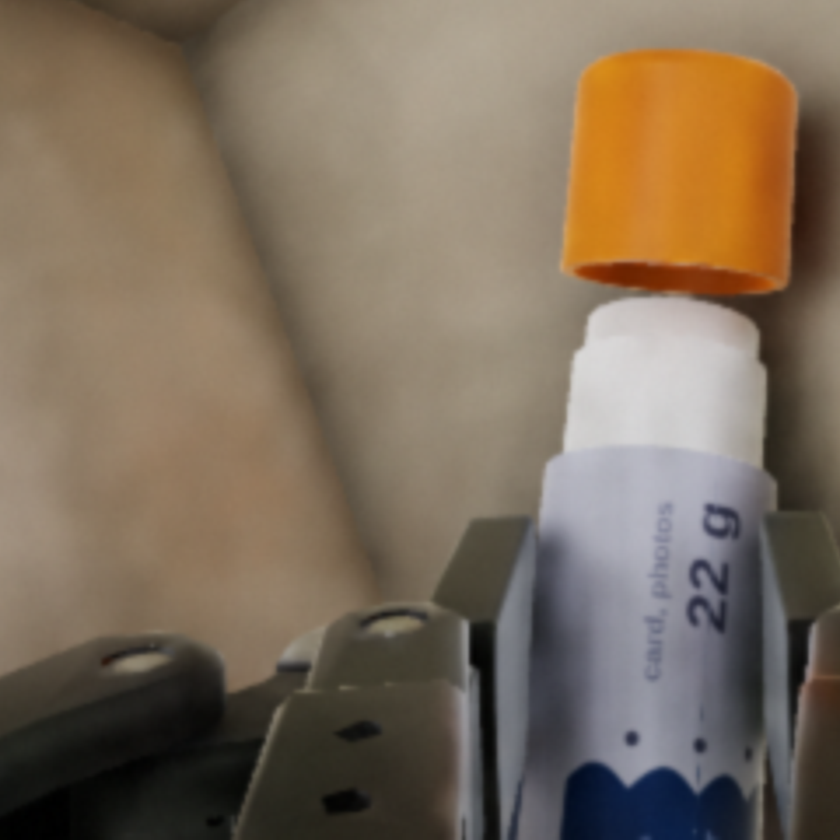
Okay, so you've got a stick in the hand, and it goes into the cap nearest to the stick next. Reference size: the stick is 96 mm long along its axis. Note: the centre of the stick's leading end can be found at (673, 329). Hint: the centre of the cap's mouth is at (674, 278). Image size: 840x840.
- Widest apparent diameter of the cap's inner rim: 202 px
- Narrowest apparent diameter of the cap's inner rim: 27 px
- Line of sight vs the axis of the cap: 82 degrees
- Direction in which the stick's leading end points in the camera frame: [0.07, -0.89, 0.45]
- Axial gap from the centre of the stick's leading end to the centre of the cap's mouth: 5.5 mm
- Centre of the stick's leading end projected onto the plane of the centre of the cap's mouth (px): (676, 284)
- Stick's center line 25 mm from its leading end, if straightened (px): (658, 542)
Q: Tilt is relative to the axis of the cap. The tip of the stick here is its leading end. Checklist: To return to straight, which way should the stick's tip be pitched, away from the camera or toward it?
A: The tip should be pitched 15° toward the camera.
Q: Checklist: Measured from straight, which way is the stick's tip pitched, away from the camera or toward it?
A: The tip is pitched 15° away from the camera.
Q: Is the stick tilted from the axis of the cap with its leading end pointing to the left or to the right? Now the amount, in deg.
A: 1 degree right
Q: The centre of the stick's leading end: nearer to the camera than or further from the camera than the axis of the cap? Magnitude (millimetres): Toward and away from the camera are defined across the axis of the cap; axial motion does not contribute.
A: Hard to tell from this view: probably between 0.0 mm and 13.0 mm further. A closer look or another angle would help.
